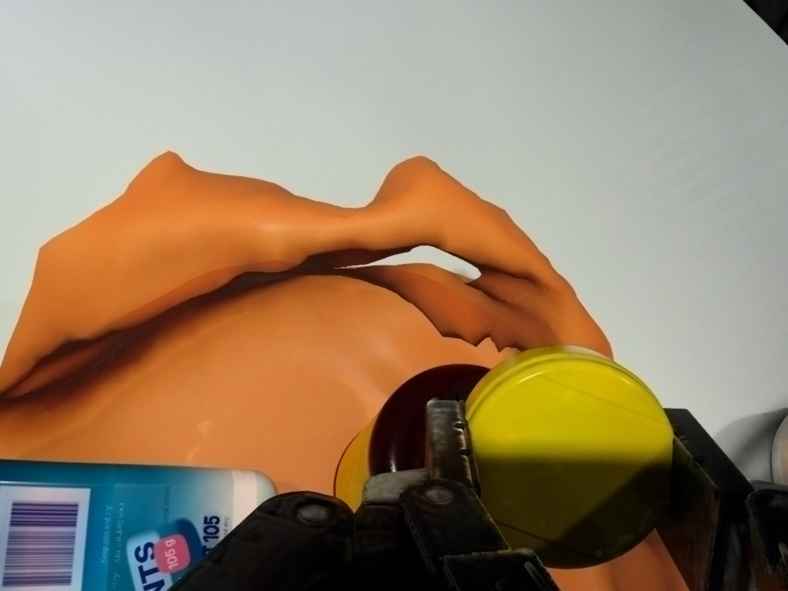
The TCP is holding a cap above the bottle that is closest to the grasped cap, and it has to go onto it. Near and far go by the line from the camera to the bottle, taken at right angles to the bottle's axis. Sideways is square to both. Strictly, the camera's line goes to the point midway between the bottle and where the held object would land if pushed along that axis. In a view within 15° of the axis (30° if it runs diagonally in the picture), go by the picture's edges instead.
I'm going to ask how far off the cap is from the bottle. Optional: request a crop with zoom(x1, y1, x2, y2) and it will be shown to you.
zoom(320, 221, 690, 591)
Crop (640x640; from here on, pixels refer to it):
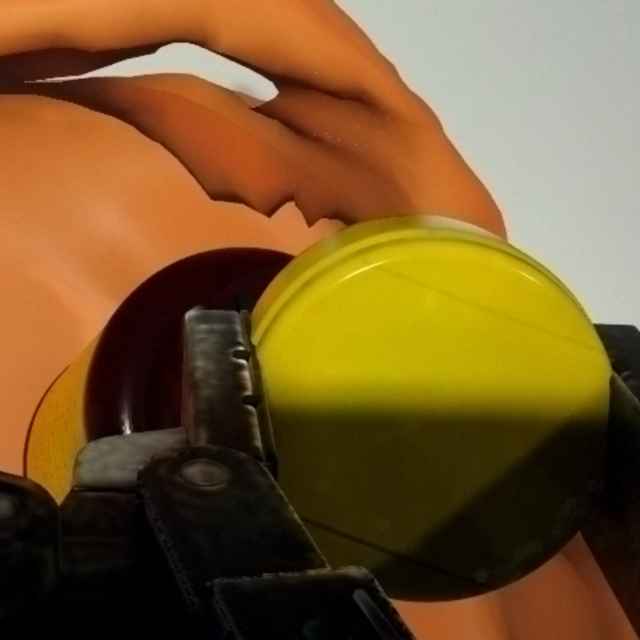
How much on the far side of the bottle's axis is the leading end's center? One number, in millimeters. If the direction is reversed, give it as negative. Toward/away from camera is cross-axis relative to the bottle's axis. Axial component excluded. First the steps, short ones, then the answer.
Leading end at (408, 384), bottle at (307, 385)
Gap along the axis ≈ 22.1 mm
Pushed straight on, it lands at (345, 411)
Its miss has a component of 23.0 px to the far side
Scale that way ≈ 7.25 px/mm
Offset = 23.0 / 7.25 = 3.2 mm
Answer: +3.2
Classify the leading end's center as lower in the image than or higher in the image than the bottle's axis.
lower
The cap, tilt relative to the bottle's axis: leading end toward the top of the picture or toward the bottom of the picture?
up
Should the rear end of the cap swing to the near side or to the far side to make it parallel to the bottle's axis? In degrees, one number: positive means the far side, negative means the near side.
+23
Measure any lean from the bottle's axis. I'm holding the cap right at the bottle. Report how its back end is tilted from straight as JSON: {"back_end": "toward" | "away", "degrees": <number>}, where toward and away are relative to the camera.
{"back_end": "toward", "degrees": 23}
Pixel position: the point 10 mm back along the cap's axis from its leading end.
(424, 413)
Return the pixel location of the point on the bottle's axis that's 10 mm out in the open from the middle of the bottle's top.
(331, 372)
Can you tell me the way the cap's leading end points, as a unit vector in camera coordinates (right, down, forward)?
[0.02, -0.14, 0.99]
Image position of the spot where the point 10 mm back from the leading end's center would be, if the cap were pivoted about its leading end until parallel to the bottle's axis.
(442, 369)
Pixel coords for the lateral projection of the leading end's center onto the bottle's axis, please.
(365, 355)
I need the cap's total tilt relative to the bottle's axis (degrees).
30
